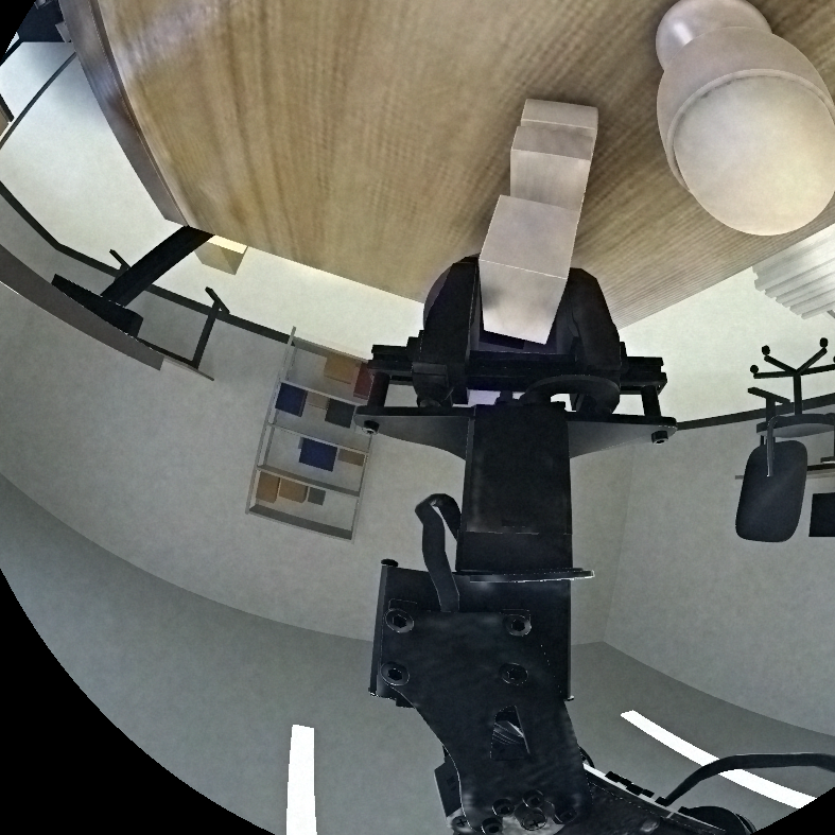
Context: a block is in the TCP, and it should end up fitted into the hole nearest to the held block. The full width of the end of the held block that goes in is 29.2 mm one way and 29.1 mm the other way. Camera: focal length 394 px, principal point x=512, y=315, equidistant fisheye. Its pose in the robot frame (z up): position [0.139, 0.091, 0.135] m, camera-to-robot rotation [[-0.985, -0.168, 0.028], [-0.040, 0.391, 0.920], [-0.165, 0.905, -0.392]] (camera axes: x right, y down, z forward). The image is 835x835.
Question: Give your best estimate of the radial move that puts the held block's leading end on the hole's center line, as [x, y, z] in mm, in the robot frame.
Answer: [11.3, 0.1, 3.0]
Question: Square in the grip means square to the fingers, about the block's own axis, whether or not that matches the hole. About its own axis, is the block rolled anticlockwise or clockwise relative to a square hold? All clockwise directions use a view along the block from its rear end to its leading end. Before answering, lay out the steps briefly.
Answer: Across its leading end, its midline runs from x=491, y=302 to x=551, y=316
Square in the fingers, that would run from x=490, y=308 to x=552, y=311
So it's rolled about 11° clockwise
So: clockwise
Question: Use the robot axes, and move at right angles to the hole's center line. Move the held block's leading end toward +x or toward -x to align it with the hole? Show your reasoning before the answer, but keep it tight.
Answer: Move to the right ≈ -11.6 mm, along [-0.99, -0.01, -0.12]
Move further from the camera ≈ -1.6 mm, along [0.12, 0.00, -0.99]
x: -11.6 × -0.99 + -1.6 × 0.12 = 11.3 mm
So: +x
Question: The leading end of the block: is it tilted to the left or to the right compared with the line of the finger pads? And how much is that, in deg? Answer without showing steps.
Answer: 0°
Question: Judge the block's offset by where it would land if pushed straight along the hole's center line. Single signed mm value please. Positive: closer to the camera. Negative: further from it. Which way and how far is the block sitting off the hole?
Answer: -1.6
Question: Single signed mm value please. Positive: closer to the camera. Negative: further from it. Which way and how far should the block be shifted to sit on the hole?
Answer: 1.6
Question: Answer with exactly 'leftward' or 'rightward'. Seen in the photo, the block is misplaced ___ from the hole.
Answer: rightward
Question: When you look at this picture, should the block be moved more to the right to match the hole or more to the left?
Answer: left
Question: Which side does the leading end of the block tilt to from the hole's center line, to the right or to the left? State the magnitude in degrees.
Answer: 0°
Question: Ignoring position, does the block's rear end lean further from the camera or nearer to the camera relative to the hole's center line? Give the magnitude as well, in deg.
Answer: 0°
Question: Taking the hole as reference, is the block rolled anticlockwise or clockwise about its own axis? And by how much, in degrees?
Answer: 2° clockwise
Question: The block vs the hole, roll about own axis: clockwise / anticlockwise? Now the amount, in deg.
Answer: 2° clockwise
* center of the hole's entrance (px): x=496, y=313
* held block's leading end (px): x=521, y=309
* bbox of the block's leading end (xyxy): [483, 276, 557, 344]
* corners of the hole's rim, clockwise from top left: x=472, y=280, x=533, y=291, x=523, y=349, x=458, y=337
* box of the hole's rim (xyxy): [458, 280, 533, 349]
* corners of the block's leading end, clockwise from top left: x=498, y=276, x=557, y=289, x=545, y=344, x=483, y=330
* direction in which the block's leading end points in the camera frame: [-0.03, 0.40, 0.92]
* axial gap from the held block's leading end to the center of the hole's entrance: 2.9 mm
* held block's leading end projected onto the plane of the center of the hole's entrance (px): x=521, y=312
